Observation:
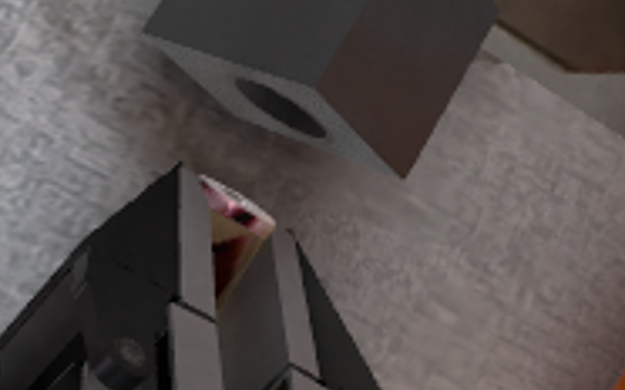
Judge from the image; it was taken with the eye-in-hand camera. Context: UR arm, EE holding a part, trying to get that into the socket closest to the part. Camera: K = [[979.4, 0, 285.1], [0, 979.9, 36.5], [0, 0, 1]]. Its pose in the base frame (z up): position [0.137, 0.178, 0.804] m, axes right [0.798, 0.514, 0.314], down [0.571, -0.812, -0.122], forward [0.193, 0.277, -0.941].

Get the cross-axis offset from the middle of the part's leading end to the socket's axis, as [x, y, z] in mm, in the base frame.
[-2.6, 0.0, 3.0]
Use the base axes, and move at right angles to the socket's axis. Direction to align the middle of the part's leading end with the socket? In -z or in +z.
+z
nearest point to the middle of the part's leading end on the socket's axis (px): (229, 189)
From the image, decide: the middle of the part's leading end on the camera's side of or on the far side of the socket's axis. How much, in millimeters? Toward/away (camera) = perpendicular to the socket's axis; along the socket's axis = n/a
Can't tell exactly from this view: probably between 6.0 mm to the camera's side and 6.0 mm to the far side. I'd look again from closer, or from another side.
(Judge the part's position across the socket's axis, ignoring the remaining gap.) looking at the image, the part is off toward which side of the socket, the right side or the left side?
the right side
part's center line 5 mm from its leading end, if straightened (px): (221, 220)
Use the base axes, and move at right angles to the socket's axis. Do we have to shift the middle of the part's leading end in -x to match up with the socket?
yes
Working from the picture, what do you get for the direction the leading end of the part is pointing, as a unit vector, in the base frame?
[-0.05, 0.98, 0.19]
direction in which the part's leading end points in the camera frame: [0.53, -0.85, 0.08]
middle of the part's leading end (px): (236, 196)
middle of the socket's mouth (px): (279, 108)
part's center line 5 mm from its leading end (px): (221, 220)
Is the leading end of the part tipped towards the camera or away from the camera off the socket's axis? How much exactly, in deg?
towards, 11.4°
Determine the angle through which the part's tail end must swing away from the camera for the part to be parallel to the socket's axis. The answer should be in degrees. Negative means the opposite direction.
-11.4
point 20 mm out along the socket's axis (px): (221, 201)
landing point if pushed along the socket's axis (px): (285, 116)
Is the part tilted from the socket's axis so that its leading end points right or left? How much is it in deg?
0.0°
